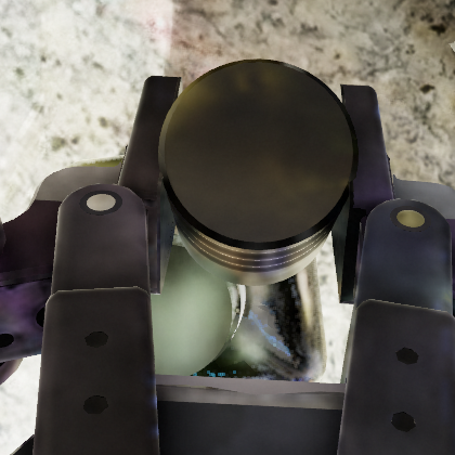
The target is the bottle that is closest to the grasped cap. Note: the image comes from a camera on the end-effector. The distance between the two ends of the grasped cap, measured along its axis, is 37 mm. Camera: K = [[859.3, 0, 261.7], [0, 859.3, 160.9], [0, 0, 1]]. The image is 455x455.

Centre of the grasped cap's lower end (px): (253,206)
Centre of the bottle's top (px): (164,312)
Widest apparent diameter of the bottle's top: 138 px
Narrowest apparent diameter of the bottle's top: 135 px
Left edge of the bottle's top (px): (95,312)
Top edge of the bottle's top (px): (164,243)
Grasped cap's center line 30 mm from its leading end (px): (257,163)
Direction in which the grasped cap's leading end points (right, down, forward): [-0.03, 0.29, 0.96]
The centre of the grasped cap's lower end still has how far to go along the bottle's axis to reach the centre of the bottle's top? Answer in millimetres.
Can't tell exactly from nearly end-on: probably 0 to 12 mm. A side view would settle it.
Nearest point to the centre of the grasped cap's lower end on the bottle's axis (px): (160,317)
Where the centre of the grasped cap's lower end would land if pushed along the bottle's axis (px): (253,205)
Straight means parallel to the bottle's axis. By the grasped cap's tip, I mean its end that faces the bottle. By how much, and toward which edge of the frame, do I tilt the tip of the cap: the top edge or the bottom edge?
15° toward the top edge
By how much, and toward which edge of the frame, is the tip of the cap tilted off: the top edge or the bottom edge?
15° toward the bottom edge
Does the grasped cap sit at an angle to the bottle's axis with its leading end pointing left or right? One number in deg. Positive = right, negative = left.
-2
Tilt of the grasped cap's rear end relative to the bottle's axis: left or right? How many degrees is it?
Right, 2°
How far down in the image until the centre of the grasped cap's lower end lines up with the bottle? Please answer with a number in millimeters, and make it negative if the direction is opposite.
21
